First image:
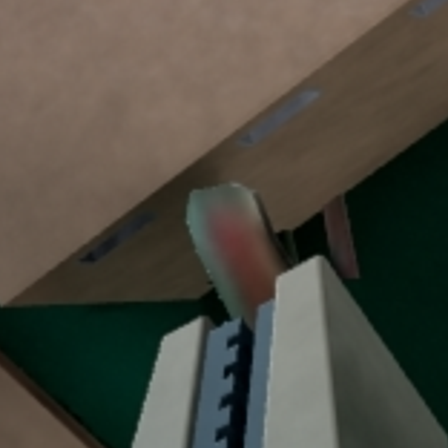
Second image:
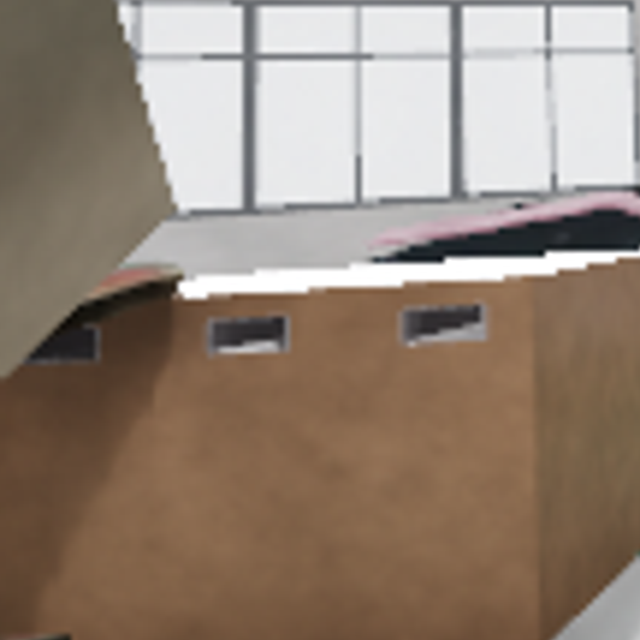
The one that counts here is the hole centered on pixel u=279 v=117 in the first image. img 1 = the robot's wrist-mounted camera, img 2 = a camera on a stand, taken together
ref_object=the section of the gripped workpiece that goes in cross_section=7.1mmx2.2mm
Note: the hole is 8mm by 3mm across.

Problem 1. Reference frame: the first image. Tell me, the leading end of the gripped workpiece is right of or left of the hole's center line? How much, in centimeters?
Left, 0.84 cm
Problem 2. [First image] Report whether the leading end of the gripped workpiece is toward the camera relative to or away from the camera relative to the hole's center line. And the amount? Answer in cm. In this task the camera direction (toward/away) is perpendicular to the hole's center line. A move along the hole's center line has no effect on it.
Toward, 0.32 cm
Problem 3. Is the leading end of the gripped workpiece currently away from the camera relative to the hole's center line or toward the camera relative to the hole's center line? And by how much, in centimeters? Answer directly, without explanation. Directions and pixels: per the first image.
Toward, 0.32 cm
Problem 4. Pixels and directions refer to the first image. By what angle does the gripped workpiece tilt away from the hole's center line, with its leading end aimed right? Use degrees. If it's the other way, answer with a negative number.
-1
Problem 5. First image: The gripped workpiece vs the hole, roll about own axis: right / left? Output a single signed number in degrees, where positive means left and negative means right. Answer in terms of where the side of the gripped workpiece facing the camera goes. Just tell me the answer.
-10
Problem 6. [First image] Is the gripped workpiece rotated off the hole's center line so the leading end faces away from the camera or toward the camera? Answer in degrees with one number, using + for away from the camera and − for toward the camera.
-8
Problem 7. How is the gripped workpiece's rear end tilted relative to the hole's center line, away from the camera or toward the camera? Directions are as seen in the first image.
Away
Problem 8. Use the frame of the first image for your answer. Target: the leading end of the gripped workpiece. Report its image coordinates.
(205, 184)
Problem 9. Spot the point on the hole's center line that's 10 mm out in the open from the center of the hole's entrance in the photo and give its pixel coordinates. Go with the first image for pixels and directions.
(331, 213)
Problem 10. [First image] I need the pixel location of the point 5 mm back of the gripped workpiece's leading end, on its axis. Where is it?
(233, 235)
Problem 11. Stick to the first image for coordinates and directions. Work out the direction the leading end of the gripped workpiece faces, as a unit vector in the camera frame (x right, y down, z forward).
[-0.49, -0.84, 0.25]
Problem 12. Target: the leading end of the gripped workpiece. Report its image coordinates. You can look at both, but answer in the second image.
(169, 272)
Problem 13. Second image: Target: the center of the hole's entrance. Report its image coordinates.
(247, 335)
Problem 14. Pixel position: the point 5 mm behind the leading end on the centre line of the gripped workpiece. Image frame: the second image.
(134, 284)
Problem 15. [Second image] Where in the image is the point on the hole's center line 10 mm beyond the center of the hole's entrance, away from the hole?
(184, 347)
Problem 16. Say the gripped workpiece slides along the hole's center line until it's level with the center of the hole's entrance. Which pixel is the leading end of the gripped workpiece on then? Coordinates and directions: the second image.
(190, 270)
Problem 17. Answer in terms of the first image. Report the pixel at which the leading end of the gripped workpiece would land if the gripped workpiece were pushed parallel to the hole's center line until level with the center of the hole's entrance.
(189, 152)
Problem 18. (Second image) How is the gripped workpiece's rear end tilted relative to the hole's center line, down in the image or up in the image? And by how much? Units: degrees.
Down, 8°
